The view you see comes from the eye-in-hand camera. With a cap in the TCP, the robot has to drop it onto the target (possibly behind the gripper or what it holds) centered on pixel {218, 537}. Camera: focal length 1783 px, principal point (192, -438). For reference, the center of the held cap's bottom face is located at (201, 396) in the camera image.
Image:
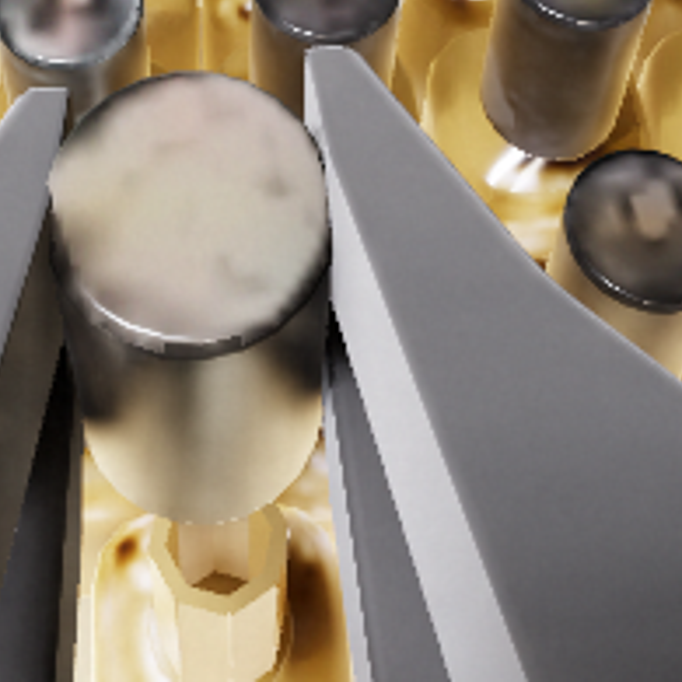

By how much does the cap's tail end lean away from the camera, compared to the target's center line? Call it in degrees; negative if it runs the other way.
-1
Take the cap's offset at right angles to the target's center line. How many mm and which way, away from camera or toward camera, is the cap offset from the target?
4.4 mm toward the camera.
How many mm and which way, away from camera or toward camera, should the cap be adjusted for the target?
4.4 mm away from the camera.
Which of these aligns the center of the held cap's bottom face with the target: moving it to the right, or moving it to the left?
right
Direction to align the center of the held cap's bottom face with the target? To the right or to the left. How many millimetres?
right, 0.9 mm
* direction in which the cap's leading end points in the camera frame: [0.03, 0.69, 0.72]
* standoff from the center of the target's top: 43.7 mm
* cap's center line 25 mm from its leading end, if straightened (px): (194, 225)
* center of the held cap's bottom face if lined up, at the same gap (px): (212, 327)
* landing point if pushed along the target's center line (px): (209, 597)
